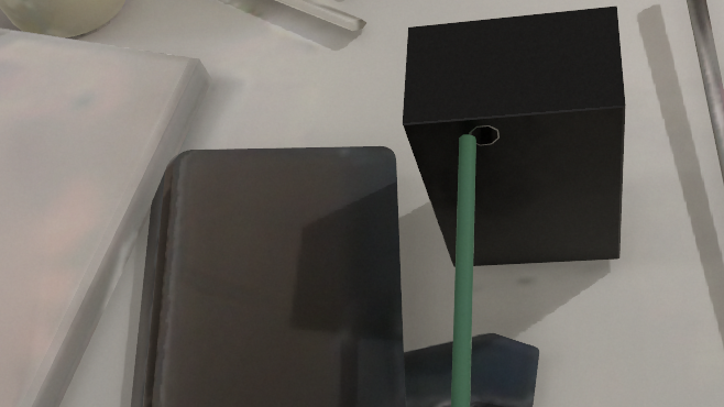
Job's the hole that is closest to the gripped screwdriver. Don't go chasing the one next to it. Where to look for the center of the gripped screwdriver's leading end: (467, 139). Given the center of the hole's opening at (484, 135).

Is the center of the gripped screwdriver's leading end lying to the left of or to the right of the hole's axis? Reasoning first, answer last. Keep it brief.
Leading end at (467, 139), hole at (484, 135)
Gap along the axis ≈ 2.4 mm
Pushed straight in, it lands at (468, 131)
Its miss has a component of 16.4 px to the left
Scale that way ≈ 3.7 px/mm
Offset = 16.4 / 3.7 = 4.4 mm
=> left
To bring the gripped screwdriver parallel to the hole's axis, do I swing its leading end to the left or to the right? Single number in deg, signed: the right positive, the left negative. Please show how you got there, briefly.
Leading end at (467, 139)
50 mm back along its center line: (463, 317)
If it were straight, that would be at (464, 310)
The difference has a component of 1.9 px to the left
At about 4.11 px/mm, that's 1.9 / 4.11 = 0.5 mm
Its back end leans asin(0.5 / 50) = 1° that way, so its leading end points to the right
=> -1
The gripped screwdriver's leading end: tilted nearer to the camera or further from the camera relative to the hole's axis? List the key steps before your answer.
Leading end at (467, 139)
50 mm back along its center line: (463, 317)
If it were straight, that would be at (464, 310)
The difference has a component of 7.7 px further from the camera
At about 1.61 px/mm, that's 7.7 / 1.61 = 4.8 mm
Its back end leans asin(4.8 / 50) = 6° that way, so its leading end points nearer to the camera
=> nearer
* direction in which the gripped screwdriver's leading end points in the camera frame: [0.04, -0.93, 0.36]
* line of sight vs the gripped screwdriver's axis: 60 degrees
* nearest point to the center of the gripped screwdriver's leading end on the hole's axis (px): (484, 143)
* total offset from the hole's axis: 4.8 mm
